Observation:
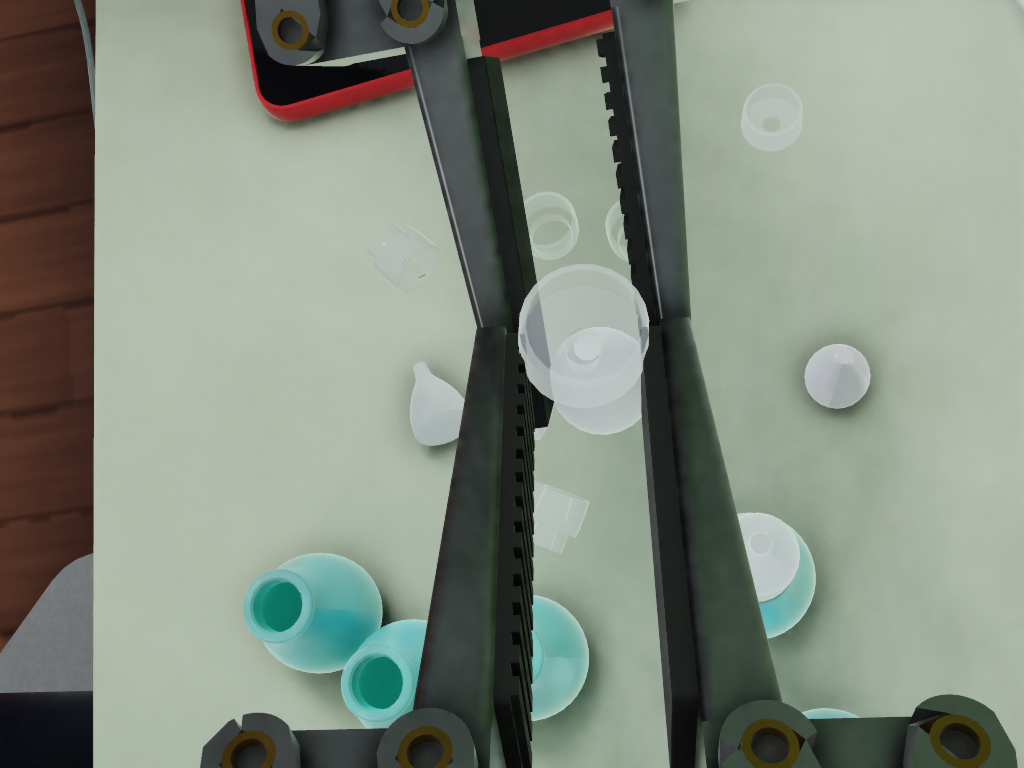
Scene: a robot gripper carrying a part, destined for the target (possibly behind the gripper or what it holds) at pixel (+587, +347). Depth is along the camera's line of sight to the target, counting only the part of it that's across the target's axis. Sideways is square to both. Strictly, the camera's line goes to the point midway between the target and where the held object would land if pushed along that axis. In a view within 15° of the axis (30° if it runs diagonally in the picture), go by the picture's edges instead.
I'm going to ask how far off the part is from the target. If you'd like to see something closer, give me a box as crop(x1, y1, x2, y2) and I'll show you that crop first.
crop(520, 290, 660, 430)
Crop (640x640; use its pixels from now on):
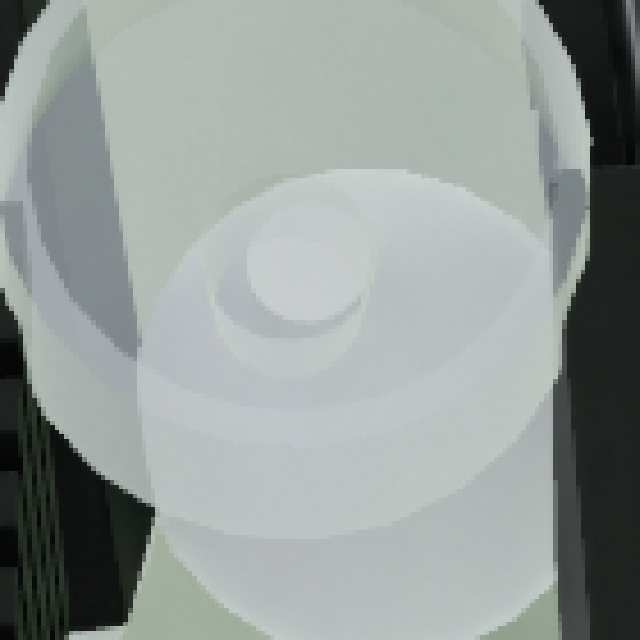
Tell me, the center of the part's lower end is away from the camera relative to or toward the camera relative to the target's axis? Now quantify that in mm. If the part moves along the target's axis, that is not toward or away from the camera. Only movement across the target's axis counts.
4 mm toward
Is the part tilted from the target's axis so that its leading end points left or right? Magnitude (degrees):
7° left
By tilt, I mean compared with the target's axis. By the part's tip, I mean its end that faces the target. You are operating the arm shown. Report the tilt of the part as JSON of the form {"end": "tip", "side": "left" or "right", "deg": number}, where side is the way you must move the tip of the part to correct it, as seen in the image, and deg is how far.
{"end": "tip", "side": "right", "deg": 7}
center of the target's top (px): (309, 262)
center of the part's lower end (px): (288, 307)
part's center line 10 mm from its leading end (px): (290, 221)
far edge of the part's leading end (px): (259, 239)
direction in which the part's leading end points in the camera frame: [0.05, 0.26, 0.96]
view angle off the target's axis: 17°
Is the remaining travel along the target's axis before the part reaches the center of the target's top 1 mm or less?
no
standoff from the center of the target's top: 8 mm
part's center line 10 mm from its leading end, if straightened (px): (253, 227)
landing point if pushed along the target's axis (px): (314, 367)
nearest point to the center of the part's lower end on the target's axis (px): (282, 198)
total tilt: 7°
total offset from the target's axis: 4 mm
